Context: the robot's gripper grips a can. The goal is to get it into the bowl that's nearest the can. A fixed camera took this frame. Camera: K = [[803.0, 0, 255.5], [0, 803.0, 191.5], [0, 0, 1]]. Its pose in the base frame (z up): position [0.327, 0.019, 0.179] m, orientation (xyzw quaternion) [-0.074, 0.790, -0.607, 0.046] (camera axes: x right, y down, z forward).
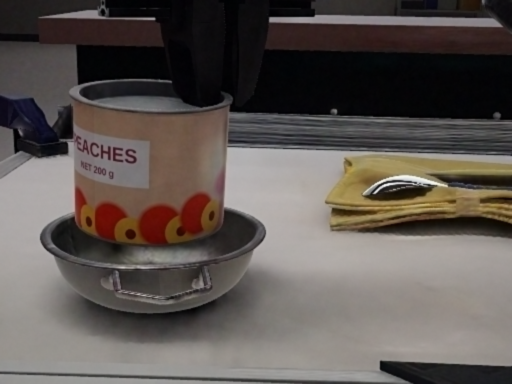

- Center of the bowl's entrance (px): (154, 229)
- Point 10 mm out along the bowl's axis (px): (154, 207)
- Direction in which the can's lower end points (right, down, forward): [-0.06, 0.95, 0.32]
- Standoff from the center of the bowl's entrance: 0.6 cm
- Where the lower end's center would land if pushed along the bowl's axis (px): (150, 232)
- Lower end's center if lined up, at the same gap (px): (154, 215)

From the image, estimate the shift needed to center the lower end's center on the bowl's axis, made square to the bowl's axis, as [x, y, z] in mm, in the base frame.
[-0.5, -5.2, 0.0]

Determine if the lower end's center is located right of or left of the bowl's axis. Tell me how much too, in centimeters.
0.2 cm left

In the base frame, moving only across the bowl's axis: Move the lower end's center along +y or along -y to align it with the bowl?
-y

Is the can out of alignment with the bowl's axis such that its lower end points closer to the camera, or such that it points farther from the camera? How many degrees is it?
3.7° farther

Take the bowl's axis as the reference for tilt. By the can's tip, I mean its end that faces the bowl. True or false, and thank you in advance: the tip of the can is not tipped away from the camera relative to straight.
False

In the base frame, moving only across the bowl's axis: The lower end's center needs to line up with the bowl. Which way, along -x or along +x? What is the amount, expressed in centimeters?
0.1 cm -x

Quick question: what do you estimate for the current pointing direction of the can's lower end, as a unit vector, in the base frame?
[0.05, -0.05, -1.00]

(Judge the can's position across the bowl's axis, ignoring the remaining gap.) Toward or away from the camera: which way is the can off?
Toward the camera

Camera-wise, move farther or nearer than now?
Farther

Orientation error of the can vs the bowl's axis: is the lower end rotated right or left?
Left
